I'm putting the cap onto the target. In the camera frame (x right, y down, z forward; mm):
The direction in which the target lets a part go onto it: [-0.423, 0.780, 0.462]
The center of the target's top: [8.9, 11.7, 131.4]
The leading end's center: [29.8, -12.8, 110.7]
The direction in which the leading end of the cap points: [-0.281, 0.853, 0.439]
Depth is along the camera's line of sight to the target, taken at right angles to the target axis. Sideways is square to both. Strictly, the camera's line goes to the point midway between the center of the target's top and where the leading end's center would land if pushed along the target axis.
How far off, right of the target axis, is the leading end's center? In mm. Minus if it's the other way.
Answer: 7
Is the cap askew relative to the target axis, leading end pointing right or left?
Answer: Right
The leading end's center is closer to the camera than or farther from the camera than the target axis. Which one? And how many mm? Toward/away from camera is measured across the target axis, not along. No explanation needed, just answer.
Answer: Closer, 3 mm
